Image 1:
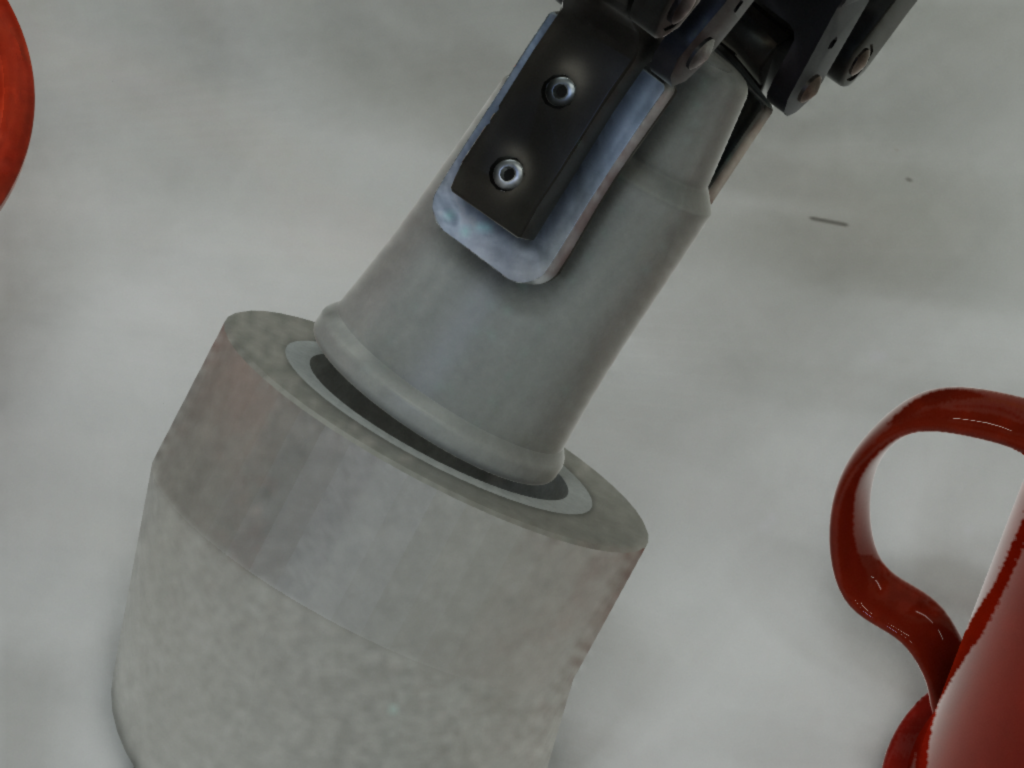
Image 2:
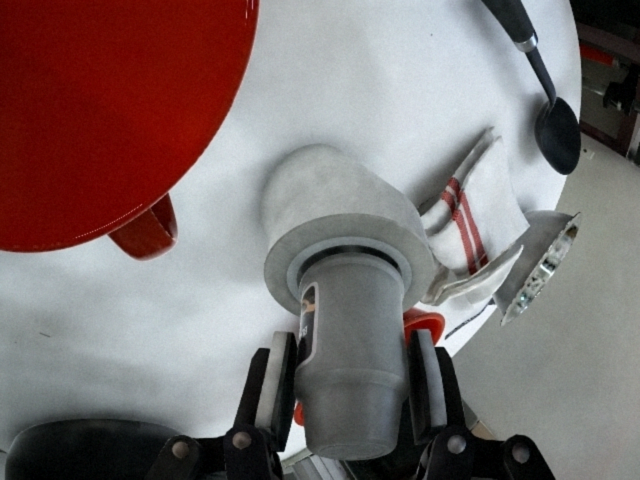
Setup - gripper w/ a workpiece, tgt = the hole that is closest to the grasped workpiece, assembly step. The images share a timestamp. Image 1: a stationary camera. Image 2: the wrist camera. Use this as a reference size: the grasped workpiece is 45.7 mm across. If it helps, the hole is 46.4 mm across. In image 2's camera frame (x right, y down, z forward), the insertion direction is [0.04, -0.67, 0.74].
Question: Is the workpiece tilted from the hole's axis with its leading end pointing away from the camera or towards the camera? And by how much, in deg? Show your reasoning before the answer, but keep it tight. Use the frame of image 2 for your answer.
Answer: If it were straight, the workpiece would be seen about 52° from end-on
It's seen about 46° from end-on
Its rear end leans 52 - 46 = 6° towards the camera, so its leading end points away from the camera
So: 6° away

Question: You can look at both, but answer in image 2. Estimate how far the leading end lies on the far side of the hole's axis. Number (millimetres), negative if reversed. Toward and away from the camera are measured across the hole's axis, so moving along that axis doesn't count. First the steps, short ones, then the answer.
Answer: Image 2: leading end at x=351, y=290, hole at x=349, y=283
Image 1: leading end at x=430, y=405, hole at x=439, y=426
Let g be the gap along the axis, d the offset away from image 2's camera, and s the offset to the right in image 2
s ≈ 0.8 mm
In image 2 it looks 3.4 mm out along the axis: 0.77 g + 0.64 d = 3.4
In image 1 it looks -2.7 mm across the axis (right is positive): -0.95 d - 0.32 s = -2.7
Solving: g = 2.3 mm, d = 2.6 mm
So: 2.6

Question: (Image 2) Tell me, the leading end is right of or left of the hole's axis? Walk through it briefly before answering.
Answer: Leading end at x=351, y=290, hole at x=349, y=283
Gap along the axis ≈ 2.2 mm
Pushed straight in, it lands at x=351, y=286
Its miss has a component of 1.8 px right
Scale that way ≈ 2.27 px/mm
Offset = 1.8 / 2.27 = 0.8 mm
So: Right

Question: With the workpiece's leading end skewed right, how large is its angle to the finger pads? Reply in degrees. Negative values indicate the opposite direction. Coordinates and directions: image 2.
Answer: -1
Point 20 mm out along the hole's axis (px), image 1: x=498, y=316
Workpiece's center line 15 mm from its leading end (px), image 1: x=482, y=328
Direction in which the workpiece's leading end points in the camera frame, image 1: [-0.55, 0.81, 0.22]
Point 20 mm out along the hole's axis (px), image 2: x=350, y=321
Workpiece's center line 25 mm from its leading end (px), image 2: x=352, y=336
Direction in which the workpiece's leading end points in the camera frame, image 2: [0.05, -0.59, 0.80]
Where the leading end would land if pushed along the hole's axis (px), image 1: x=424, y=417
